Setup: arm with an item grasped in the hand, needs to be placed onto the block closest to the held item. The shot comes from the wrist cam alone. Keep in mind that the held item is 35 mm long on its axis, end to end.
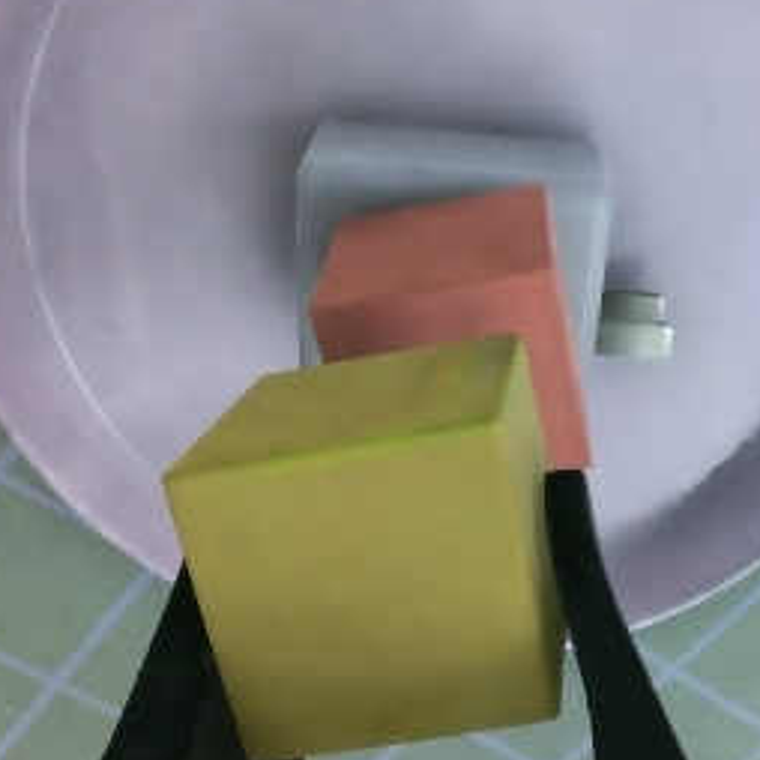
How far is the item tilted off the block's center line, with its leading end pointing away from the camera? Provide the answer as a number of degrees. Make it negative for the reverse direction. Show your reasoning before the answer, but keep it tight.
Leading end at (419, 475)
30 mm back along its center line: (375, 580)
If it were straight, that would be at (399, 634)
The difference has a component of 46.1 px nearer to the camera
At about 7.3 px/mm, that's 46.1 / 7.3 = 6.3 mm
Its tail end leans asin(6.3 / 30) = 12° that way, so its leading end points further from the camera
=> 12
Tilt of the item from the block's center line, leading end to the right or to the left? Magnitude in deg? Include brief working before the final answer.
Leading end at (419, 475)
30 mm back along its center line: (375, 580)
If it were straight, that would be at (399, 634)
The difference has a component of 28.6 px to the left
At about 9.54 px/mm, that's 28.6 / 9.54 = 3.0 mm
Its tail end leans asin(3.0 / 30) = 6° that way, so its leading end points to the right
=> 6° right
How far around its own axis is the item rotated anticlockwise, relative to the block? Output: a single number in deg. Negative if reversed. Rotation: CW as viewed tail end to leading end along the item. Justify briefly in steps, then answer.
Across its leading end, its midline runs from (292, 496) to (548, 453)
Matched to the block, that would run from (292, 495) to (548, 454)
So it's rolled about 0°
=> 0
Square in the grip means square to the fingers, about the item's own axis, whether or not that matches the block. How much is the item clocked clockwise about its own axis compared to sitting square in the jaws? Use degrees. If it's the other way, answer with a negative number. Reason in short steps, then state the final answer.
Across its leading end, its midline runs from (292, 496) to (548, 453)
Square in the fingers, that would run from (291, 490) to (549, 459)
So it's rolled about 3° anticlockwise
=> -3
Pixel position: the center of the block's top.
(456, 394)
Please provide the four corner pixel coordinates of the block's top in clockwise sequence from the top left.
(303, 310), (553, 265), (595, 470), (369, 510)
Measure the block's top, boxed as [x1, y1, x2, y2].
[303, 265, 595, 510]
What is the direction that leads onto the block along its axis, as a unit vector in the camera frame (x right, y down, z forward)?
[-0.05, -0.48, 0.87]
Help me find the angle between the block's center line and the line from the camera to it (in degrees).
30
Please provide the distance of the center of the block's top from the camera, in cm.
16.9 cm
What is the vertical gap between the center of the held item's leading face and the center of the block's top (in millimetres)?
21.6
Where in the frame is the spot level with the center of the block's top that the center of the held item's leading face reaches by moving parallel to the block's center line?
(429, 391)
